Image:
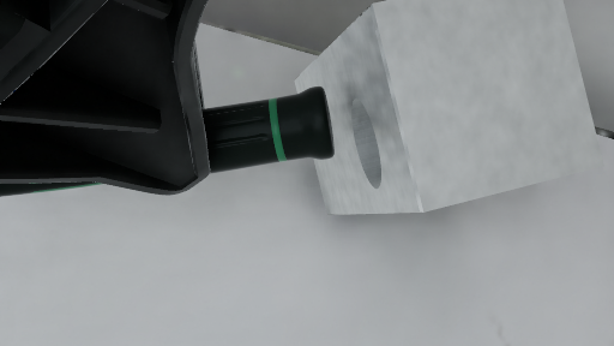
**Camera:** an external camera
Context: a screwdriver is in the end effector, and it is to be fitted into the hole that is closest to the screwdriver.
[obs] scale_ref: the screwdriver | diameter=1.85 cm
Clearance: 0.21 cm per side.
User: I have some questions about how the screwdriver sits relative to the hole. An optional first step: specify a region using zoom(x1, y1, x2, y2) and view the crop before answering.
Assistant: zoom(170, 10, 410, 250)
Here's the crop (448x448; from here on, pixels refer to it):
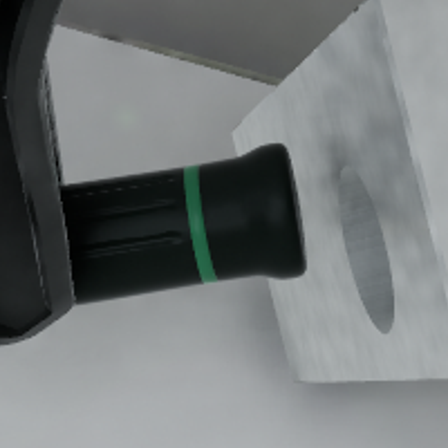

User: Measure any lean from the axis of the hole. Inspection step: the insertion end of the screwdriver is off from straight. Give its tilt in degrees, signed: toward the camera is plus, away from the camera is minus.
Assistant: 13°

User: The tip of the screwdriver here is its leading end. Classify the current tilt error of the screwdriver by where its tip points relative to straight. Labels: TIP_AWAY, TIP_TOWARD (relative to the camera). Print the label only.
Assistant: TIP_TOWARD

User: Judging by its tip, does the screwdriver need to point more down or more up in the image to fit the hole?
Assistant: up

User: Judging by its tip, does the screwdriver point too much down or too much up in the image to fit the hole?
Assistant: down

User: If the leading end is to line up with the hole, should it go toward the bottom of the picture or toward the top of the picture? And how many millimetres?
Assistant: Down, 7.5 mm

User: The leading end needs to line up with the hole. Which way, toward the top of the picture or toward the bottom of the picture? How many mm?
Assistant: Down, 7.5 mm

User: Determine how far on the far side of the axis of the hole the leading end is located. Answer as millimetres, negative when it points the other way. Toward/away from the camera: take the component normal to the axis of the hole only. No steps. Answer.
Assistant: 8.2

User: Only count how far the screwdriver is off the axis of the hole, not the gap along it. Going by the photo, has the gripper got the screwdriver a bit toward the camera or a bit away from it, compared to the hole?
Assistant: A bit away from the camera, 8.2 mm.

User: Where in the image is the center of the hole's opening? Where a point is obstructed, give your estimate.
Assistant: (365, 250)

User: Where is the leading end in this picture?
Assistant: (299, 208)

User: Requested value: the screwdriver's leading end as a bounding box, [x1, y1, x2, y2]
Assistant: [289, 141, 310, 275]

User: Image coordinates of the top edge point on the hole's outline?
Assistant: (345, 166)

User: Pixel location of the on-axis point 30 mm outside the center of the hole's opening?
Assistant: (143, 303)

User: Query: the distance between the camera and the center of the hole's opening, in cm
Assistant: 23.9 cm

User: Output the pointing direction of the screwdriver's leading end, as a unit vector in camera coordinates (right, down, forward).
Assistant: [0.99, -0.15, -0.07]

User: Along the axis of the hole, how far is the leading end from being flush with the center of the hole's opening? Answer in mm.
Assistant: 5.6 mm

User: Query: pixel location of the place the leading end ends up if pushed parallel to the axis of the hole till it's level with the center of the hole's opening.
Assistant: (339, 199)

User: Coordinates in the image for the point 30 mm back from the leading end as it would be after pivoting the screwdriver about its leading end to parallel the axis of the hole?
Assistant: (83, 259)
